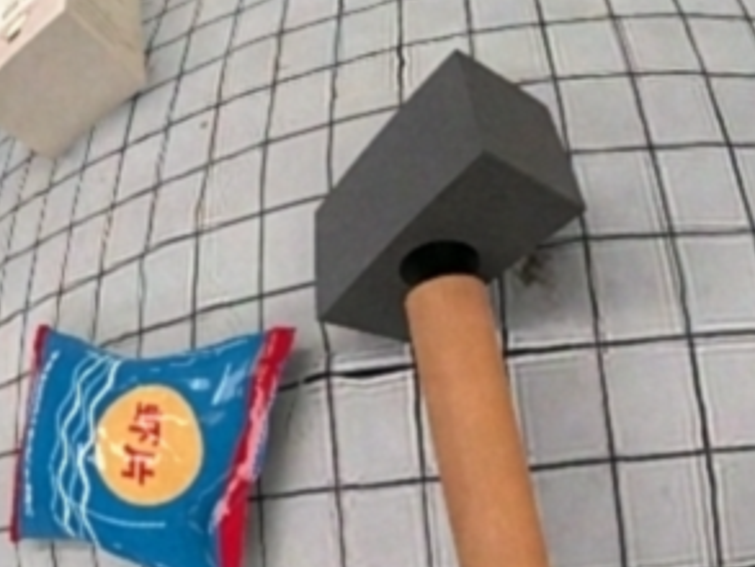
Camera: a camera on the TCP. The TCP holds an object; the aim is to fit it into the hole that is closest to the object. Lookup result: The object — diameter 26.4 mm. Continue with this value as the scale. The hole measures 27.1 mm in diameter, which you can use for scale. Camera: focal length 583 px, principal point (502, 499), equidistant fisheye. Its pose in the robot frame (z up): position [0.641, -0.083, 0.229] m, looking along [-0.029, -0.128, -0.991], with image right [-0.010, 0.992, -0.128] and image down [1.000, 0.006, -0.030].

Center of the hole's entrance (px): (439, 267)
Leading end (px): (445, 294)
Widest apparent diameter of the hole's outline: 83 px
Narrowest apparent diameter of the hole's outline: 50 px
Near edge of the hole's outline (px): (435, 241)
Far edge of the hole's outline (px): (443, 290)
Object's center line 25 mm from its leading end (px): (460, 364)
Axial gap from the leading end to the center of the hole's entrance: 9.9 mm
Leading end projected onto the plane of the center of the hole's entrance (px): (441, 270)
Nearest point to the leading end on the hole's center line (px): (443, 290)

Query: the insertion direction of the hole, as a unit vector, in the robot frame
[-0.96, -0.21, -0.20]

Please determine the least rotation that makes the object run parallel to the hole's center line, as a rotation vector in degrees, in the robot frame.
[2, -9, -1]

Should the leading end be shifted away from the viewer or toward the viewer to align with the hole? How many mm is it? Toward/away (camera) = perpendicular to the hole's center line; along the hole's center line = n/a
2.2 mm toward

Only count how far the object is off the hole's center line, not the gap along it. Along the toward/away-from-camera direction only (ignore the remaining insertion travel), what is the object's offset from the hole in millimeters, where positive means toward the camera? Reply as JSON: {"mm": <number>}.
{"mm": -2.2}

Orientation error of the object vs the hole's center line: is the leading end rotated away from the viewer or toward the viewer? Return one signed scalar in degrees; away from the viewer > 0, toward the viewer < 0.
-9

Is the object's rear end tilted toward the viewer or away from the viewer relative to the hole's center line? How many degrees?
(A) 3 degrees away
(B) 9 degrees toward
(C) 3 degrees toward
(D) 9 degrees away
D

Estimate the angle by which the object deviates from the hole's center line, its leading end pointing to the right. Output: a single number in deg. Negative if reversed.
-2

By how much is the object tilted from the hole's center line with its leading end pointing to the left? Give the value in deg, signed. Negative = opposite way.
2
